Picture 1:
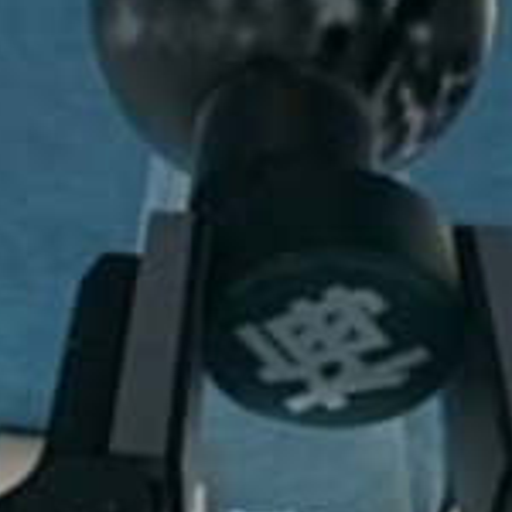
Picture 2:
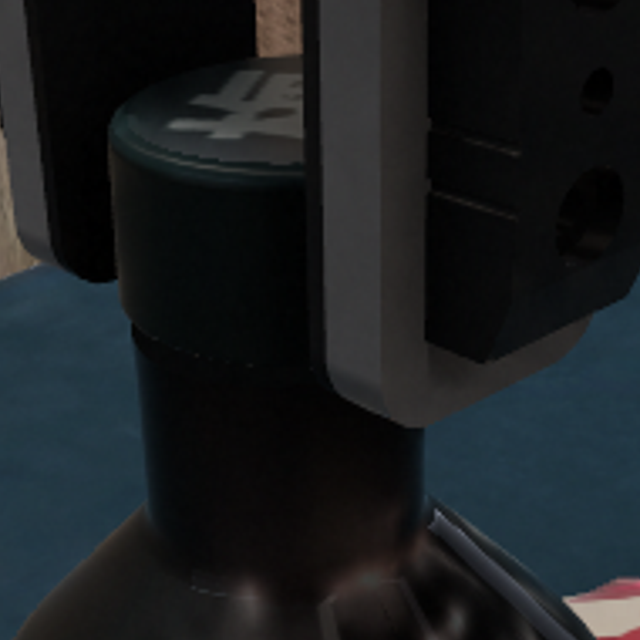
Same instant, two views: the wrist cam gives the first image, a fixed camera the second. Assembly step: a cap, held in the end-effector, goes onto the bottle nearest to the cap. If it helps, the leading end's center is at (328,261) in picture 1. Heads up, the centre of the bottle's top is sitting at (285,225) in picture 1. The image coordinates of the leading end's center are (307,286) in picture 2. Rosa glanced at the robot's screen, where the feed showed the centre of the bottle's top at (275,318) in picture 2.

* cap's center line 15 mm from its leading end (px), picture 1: (331,353)
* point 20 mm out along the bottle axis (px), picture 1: (283,347)
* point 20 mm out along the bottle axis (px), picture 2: (262,88)
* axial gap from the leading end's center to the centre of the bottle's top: 5 mm
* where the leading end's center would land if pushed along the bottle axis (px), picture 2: (309,342)
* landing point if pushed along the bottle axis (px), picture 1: (328,234)
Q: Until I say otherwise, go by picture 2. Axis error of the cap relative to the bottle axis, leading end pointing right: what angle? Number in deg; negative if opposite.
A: -1.1
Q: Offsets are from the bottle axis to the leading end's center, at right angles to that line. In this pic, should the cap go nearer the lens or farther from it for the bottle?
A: Farther
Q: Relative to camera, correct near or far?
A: Far
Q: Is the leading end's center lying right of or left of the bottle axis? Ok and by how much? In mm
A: right, 3 mm
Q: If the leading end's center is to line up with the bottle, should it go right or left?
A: left
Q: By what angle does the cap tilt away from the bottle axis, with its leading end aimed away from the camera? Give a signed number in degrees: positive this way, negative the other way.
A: -1.1
